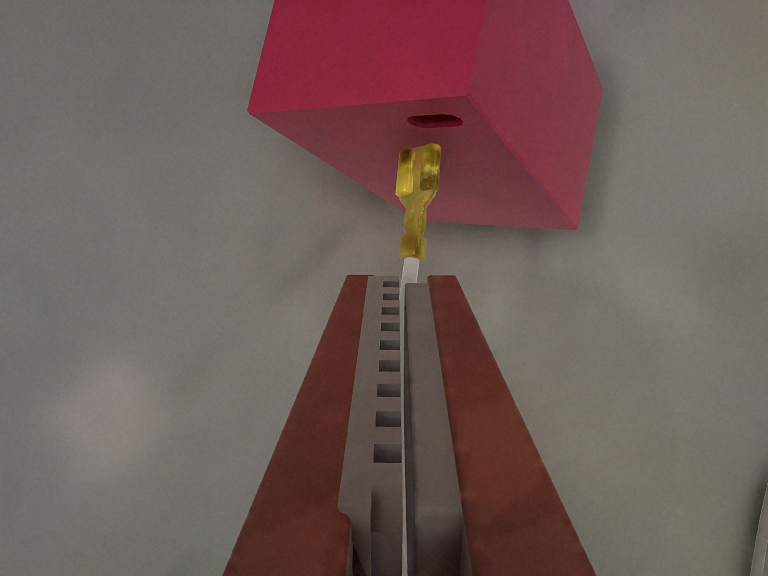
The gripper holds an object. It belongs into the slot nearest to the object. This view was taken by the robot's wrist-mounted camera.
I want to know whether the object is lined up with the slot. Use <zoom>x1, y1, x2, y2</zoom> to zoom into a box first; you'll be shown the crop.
<zoom>280, 60, 520, 300</zoom>
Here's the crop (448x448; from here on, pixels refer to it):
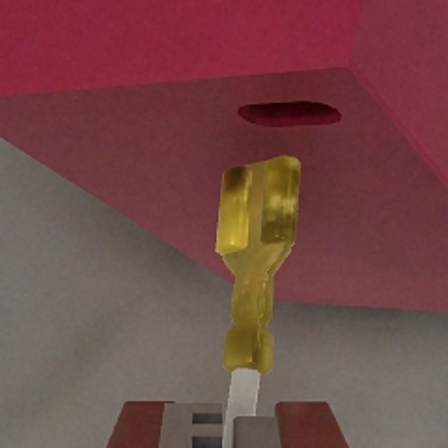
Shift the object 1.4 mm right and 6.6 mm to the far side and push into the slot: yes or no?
No. That move goes the wrong way. Tilt the object's tail end 9° left and 8° to the far side, pivoting on its leading end. Move the object 1.4 mm right and 6.6 mm to the near side. Then push it straight in.
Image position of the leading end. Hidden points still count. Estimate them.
(261, 161)
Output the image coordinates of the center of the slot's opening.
(288, 114)
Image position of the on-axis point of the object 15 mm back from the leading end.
(255, 330)
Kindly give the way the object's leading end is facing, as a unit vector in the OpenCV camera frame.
[0.05, -0.97, 0.24]
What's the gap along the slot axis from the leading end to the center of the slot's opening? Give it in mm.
1.6 mm
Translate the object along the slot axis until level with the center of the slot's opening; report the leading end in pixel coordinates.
(264, 143)
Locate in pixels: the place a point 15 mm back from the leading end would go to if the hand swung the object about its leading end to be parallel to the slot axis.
(223, 334)
